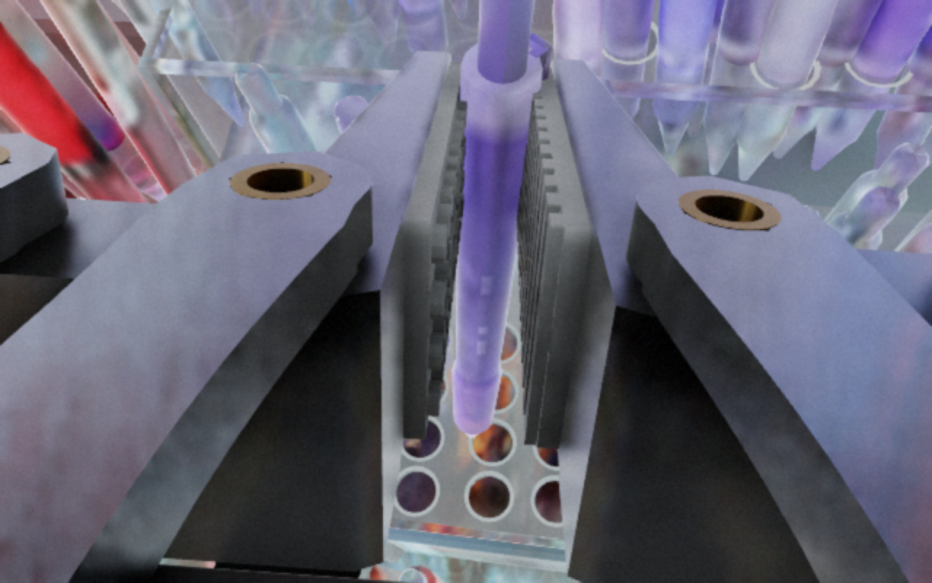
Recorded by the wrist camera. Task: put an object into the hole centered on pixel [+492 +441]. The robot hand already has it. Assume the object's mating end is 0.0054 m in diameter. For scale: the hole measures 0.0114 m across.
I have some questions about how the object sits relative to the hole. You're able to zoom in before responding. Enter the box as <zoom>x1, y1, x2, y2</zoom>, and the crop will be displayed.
<zoom>420, 350, 570, 500</zoom>
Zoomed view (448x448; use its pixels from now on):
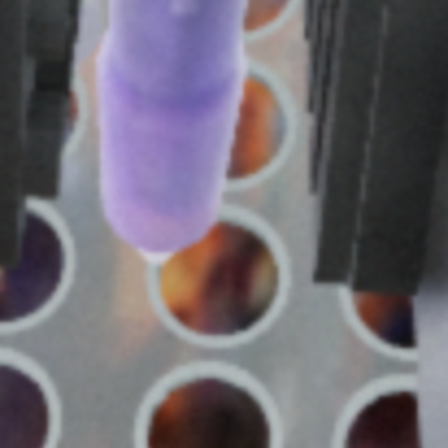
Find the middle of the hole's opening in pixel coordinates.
[218, 274]
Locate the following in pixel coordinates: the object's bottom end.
[156, 257]
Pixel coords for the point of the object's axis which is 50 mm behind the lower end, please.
[174, 30]
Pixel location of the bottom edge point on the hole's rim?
[218, 336]
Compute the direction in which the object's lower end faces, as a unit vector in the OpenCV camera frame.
[-0.02, 0.51, 0.86]
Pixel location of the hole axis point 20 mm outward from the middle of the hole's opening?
[209, 224]
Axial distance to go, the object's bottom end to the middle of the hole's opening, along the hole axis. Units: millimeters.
Unclear from nearly end-on: probably 0 to 15 mm. A look from the side would help.
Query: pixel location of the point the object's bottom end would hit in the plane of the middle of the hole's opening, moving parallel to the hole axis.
[159, 267]
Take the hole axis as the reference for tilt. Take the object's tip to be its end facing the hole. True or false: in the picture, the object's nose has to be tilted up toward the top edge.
True
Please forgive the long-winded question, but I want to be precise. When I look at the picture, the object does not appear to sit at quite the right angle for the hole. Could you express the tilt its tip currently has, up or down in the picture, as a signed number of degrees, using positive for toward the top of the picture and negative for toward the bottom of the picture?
-6°
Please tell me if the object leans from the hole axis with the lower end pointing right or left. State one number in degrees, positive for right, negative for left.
-5
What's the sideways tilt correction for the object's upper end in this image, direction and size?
Left, 5°
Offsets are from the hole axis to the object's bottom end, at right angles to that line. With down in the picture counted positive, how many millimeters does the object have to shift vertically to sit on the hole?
1 mm
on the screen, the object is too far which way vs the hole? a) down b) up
b
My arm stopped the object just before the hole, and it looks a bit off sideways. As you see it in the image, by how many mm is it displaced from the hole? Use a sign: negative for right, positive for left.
+6 mm
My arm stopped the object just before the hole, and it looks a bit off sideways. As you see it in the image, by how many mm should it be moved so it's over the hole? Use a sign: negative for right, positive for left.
-6 mm
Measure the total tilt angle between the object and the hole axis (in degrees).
8 degrees
